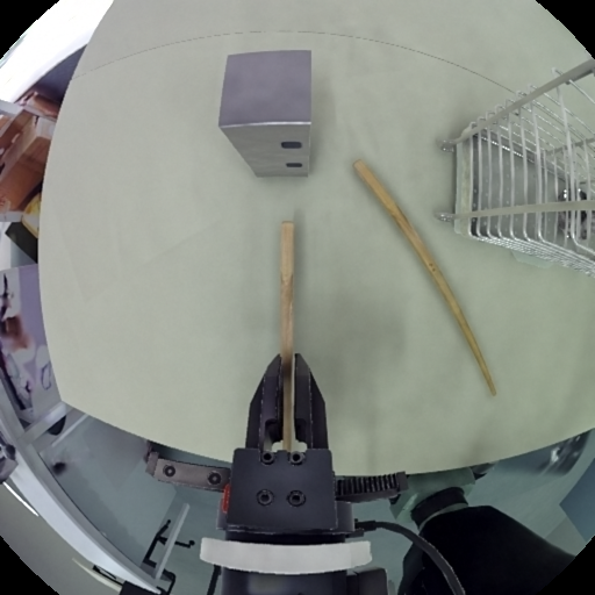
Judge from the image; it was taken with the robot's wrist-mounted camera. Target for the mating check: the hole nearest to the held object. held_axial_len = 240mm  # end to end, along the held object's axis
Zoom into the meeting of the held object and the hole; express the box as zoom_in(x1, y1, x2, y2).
zoom_in(190, 150, 320, 280)
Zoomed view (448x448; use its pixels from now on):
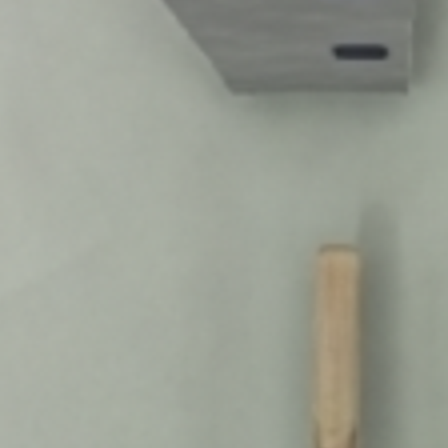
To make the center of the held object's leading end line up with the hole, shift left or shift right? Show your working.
Leading end at (338, 246), hole at (360, 52)
Gap along the axis ≈ 33.4 mm
Pushed straight in, it lands at (342, 54)
Its miss has a component of 17.9 px left
Scale that way ≈ 6.0 px/mm
Offset = 17.9 / 6.0 = 3.0 mm
Answer: Right
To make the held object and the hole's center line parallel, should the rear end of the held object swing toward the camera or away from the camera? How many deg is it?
Away, 1°
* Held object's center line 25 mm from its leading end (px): (336, 396)
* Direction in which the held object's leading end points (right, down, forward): [0.01, -0.98, -0.19]
